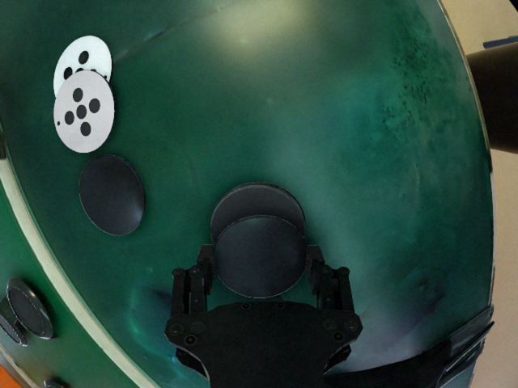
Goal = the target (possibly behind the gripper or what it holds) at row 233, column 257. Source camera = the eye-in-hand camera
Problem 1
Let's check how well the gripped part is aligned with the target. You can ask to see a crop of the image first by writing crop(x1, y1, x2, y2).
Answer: crop(170, 90, 400, 320)
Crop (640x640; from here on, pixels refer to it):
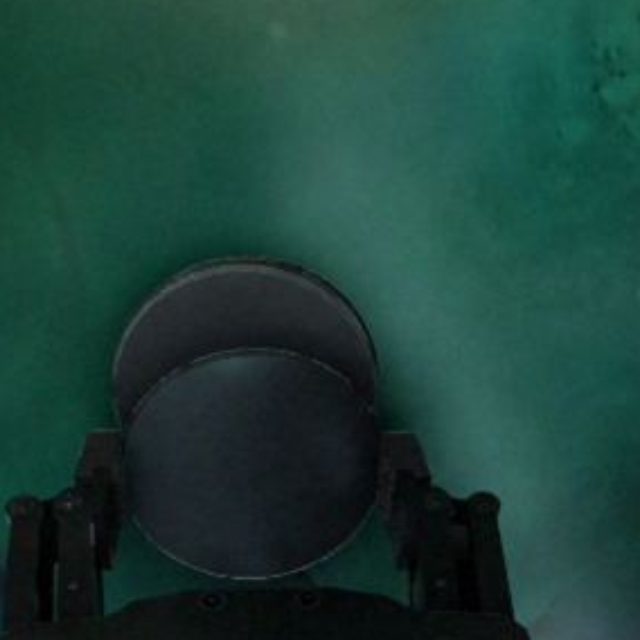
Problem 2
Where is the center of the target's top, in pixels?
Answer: (244, 398)
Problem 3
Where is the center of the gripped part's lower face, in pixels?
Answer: (252, 470)
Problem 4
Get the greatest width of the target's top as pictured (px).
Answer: 267 px
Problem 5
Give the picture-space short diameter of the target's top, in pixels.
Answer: 242 px
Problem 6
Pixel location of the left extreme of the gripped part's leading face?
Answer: (119, 460)
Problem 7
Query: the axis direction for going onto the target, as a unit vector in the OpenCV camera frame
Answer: [0.05, -0.26, 0.96]
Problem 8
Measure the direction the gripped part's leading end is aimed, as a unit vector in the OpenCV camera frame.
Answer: [-0.04, -0.29, 0.96]
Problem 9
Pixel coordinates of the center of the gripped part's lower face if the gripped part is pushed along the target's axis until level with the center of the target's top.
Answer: (253, 461)
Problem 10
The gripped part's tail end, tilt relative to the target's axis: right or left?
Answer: right
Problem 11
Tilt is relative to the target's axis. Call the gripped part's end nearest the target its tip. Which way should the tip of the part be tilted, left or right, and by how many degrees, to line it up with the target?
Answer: Right, 5 degrees
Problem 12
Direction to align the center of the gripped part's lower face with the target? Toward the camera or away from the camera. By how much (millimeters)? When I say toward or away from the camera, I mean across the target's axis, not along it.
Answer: toward, 17 mm
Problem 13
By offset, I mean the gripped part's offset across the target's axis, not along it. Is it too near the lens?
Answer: No
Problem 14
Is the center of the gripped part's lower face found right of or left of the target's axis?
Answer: right
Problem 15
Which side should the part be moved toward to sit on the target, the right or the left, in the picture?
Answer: left
